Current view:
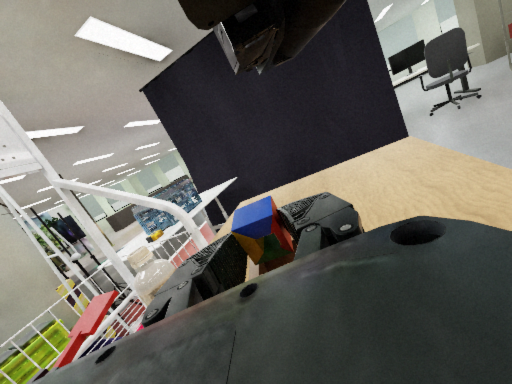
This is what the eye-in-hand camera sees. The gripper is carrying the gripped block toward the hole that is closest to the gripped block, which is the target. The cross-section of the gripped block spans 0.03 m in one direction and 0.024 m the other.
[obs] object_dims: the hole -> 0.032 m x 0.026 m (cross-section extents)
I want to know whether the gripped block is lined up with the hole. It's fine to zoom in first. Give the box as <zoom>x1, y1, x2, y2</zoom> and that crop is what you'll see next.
<zoom>220, 200, 320, 300</zoom>
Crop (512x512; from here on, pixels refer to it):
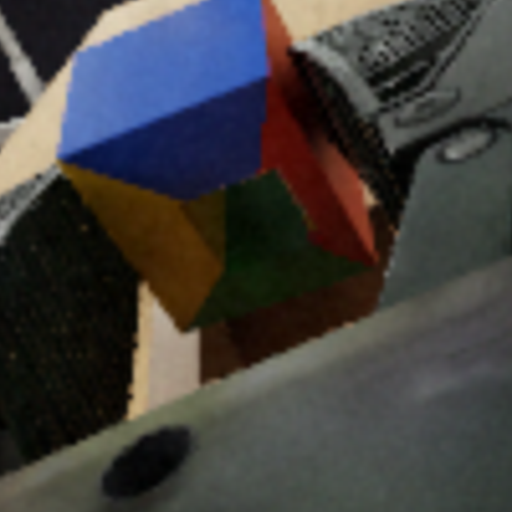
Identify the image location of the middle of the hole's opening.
(296, 287)
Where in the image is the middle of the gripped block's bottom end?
(272, 241)
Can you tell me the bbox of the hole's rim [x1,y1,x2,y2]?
[197, 200, 415, 387]
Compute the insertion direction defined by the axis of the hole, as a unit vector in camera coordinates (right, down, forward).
[0.45, 0.86, 0.23]
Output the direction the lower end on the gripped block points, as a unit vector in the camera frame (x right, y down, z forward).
[0.45, 0.78, 0.44]
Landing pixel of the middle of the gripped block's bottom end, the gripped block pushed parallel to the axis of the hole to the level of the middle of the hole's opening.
(289, 272)
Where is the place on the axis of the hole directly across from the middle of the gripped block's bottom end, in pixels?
(279, 255)
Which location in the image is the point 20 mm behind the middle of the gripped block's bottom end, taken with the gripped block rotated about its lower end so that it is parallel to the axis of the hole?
(213, 130)
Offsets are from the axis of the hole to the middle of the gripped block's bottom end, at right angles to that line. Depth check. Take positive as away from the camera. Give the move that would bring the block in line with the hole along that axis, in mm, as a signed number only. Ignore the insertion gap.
-4.6
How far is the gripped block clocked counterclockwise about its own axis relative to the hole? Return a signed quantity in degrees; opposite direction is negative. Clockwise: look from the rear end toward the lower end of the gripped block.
-6
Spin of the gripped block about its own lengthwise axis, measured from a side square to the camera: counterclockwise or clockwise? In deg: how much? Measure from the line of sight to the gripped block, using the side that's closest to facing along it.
19° clockwise
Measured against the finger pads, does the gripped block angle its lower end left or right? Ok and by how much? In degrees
1° right
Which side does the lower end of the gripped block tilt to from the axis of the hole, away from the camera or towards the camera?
Away
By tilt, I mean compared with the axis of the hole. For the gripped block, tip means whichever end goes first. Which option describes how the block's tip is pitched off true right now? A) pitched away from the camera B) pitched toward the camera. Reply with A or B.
A
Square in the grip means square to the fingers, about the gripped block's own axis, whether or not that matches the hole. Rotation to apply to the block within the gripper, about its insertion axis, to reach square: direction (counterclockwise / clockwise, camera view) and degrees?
counterclockwise, 8°
